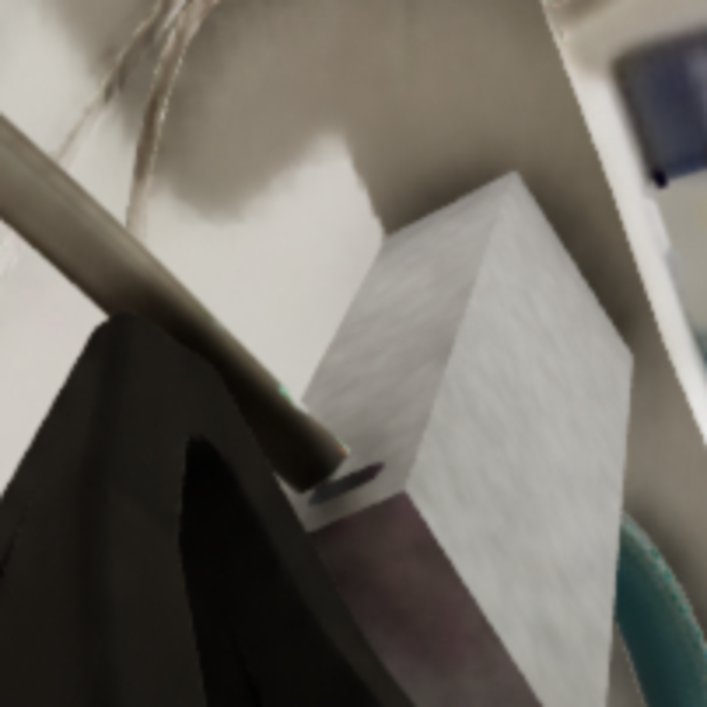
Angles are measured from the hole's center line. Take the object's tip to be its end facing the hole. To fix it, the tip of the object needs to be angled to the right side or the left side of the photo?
It needs to be angled to the left side.
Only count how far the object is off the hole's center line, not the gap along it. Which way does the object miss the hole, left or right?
left
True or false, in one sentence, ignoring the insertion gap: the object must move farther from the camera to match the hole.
False, it must not move farther from the camera.
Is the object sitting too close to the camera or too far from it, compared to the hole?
Too far
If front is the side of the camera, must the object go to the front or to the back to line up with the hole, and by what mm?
To the front, 4.2 mm.
